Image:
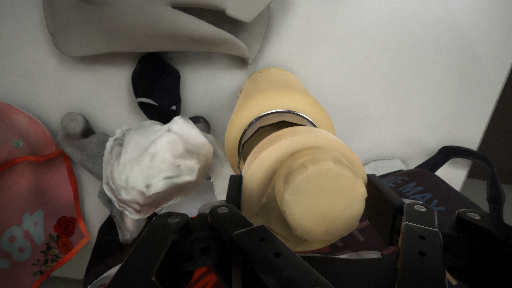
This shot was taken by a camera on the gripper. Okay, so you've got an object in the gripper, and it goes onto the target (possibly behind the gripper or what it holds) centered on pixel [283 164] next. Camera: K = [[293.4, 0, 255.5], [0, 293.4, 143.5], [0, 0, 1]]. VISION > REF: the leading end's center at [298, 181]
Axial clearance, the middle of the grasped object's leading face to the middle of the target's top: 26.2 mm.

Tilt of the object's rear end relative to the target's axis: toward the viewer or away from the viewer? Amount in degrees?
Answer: Toward, 1°
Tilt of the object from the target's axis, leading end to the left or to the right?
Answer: Left
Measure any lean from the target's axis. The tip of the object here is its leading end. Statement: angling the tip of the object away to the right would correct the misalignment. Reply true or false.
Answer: true
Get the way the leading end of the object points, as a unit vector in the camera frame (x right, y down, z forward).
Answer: [-0.05, -0.29, 0.95]
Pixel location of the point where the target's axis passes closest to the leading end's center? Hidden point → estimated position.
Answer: [286, 181]
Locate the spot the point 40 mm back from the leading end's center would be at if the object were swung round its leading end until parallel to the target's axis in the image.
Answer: [307, 219]
